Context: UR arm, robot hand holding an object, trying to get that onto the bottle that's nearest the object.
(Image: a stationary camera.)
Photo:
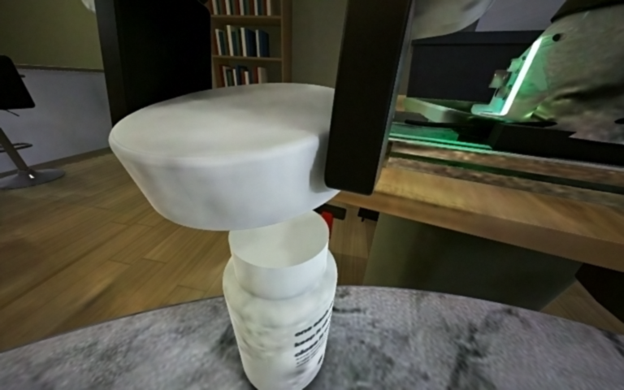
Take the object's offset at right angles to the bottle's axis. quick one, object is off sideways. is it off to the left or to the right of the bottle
to the left
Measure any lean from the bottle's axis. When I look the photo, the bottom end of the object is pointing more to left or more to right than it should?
right
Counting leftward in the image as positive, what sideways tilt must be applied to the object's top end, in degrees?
-6.9°
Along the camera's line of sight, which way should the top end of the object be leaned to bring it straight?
Away from the camera
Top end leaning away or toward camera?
toward
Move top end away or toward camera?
away
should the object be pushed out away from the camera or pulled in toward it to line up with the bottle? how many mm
pushed out away from the camera, 17.3 mm
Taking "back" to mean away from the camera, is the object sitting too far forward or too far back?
too far forward
